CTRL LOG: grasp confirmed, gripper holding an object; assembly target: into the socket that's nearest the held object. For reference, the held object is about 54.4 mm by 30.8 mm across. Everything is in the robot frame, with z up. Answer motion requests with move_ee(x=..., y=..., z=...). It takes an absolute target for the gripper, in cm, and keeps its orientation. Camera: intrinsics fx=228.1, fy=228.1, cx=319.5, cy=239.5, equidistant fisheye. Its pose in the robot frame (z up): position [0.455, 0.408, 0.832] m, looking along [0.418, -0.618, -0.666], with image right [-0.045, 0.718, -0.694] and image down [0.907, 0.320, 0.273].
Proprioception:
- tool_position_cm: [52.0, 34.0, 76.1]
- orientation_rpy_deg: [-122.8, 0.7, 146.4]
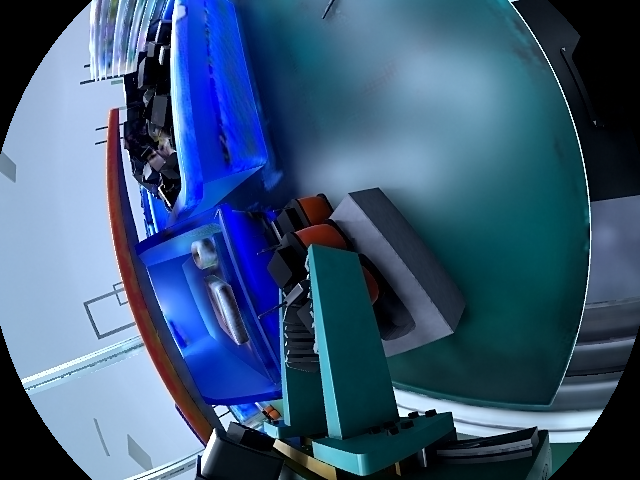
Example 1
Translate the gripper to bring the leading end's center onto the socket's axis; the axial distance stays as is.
move_ee(x=53.7, y=36.1, z=76.1)
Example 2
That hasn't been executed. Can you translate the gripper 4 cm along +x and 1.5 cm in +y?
move_ee(x=56.0, y=35.5, z=76.1)
